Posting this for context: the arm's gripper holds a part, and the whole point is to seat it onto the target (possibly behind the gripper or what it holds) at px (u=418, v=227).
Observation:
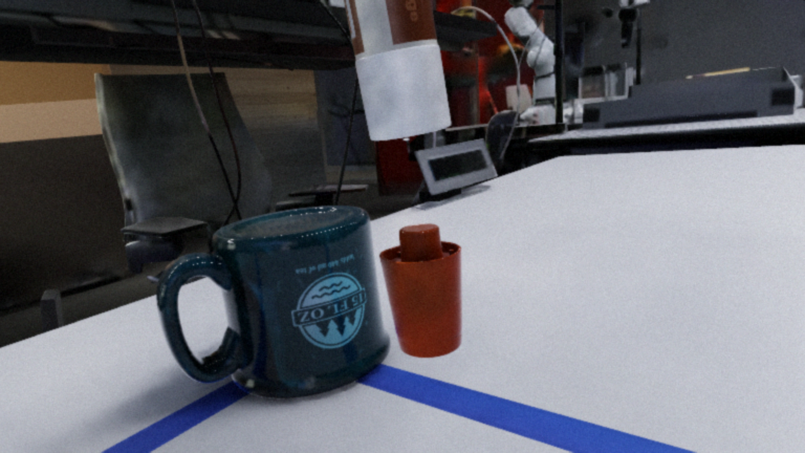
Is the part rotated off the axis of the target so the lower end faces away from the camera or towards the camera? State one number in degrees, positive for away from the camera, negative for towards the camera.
3
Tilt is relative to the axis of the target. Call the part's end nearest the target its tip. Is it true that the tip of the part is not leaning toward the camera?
Yes
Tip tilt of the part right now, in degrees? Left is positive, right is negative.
-4°
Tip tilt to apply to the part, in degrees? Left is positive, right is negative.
+4°
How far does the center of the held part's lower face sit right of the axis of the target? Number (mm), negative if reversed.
0
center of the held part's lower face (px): (410, 132)
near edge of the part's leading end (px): (411, 136)
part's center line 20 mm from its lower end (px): (393, 35)
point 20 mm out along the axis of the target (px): (409, 137)
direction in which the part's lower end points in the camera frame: [0.18, 0.95, 0.26]
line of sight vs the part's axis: 85 degrees
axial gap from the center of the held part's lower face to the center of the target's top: 21 mm
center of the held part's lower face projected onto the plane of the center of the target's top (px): (420, 227)
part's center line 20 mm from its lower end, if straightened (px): (401, 35)
